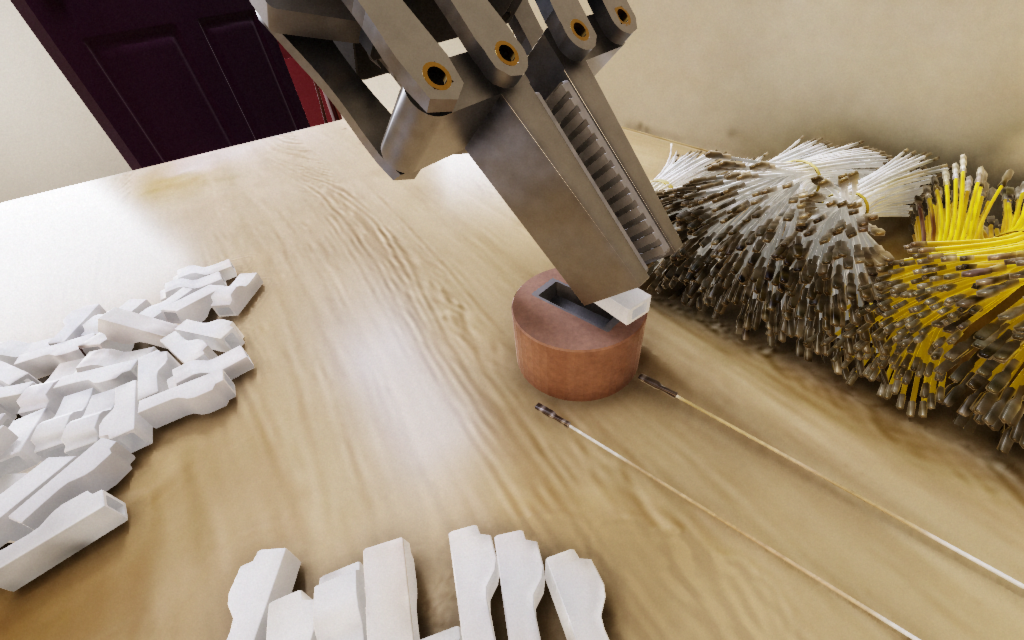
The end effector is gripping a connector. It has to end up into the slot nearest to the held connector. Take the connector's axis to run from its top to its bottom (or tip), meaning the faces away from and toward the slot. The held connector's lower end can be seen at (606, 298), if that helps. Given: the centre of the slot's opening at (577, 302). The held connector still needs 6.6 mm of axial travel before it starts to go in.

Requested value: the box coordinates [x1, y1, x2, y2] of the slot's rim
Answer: [537, 281, 620, 327]
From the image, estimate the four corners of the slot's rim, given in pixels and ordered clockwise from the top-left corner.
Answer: (537, 295), (556, 281), (620, 310), (603, 327)
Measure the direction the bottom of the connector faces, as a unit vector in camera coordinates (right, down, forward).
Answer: [0.10, 0.73, 0.68]
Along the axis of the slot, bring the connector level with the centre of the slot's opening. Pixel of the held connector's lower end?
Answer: (605, 313)
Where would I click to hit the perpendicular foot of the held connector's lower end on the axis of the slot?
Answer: (578, 287)
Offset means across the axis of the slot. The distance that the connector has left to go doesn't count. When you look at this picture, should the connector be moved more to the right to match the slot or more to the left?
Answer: left
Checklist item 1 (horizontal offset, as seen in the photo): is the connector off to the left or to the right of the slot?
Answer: Right
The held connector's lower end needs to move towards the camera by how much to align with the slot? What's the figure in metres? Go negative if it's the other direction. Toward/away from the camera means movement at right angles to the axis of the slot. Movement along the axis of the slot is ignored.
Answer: -0.0050
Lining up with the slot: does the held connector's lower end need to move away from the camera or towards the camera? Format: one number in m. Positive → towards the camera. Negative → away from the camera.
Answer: -0.0050
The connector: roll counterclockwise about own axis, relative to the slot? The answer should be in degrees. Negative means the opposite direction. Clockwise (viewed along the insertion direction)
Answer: -12
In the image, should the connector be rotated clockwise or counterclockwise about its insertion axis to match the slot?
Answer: counterclockwise
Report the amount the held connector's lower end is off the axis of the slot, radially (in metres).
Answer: 0.0105 m
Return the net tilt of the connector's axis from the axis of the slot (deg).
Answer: 2°
